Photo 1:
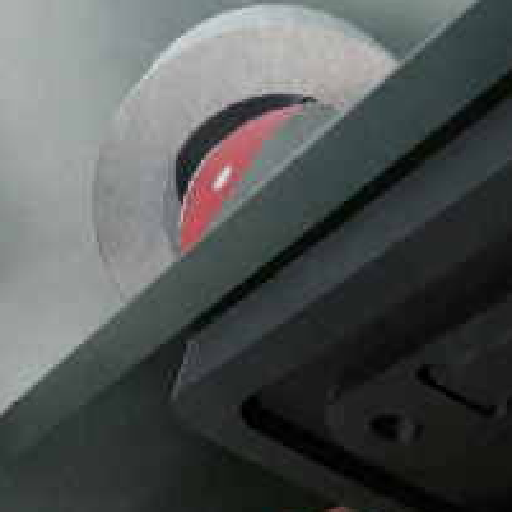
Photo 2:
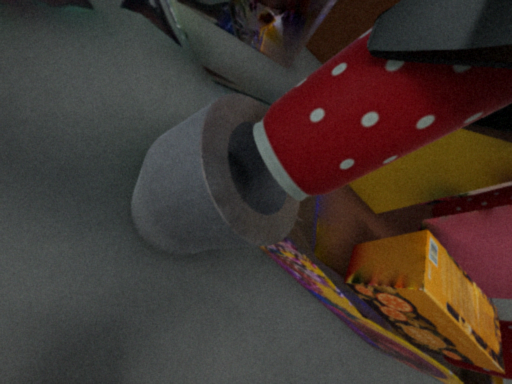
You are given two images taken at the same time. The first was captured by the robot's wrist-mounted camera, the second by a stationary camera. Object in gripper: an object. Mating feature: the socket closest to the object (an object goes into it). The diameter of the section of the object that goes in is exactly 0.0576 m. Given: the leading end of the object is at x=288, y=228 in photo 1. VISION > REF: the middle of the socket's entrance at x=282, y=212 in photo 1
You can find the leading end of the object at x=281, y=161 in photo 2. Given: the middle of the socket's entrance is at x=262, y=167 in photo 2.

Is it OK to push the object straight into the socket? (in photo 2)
Not yet. Swing the object's back end 13° down in the image and 13° closer to the camera, pivoting on its leading end. Move the object 0.9 mm closer to the camera. Then guide it straight in.
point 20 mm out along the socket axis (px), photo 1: x=285, y=236
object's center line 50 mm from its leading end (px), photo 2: x=365, y=108
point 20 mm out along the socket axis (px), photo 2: x=290, y=158
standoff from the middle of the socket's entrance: 13.6 mm
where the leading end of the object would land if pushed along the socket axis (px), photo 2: x=263, y=167
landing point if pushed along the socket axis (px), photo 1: x=286, y=212
